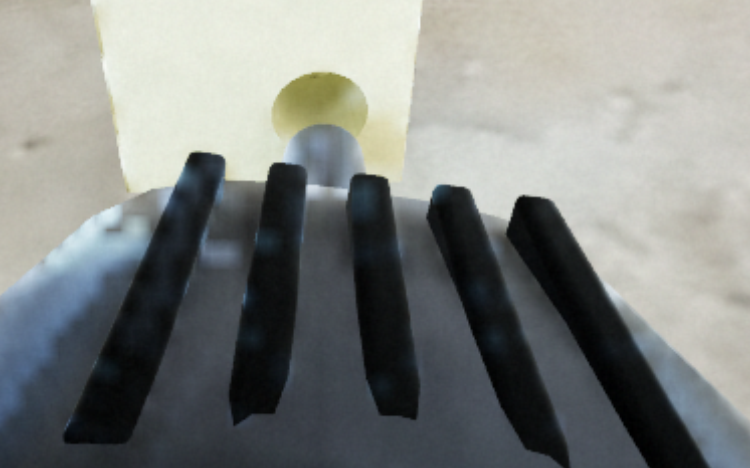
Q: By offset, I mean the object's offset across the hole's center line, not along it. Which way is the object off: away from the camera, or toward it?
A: away
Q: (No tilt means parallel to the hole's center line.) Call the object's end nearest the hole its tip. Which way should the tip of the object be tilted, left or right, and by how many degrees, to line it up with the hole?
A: Left, 4 degrees
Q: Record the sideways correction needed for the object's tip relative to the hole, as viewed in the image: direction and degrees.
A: Left, 4°
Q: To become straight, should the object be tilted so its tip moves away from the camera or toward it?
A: It should be tilted so its tip moves toward the camera.
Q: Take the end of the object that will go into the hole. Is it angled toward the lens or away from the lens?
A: Away from the lens
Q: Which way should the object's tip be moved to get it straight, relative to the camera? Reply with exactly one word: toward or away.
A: toward
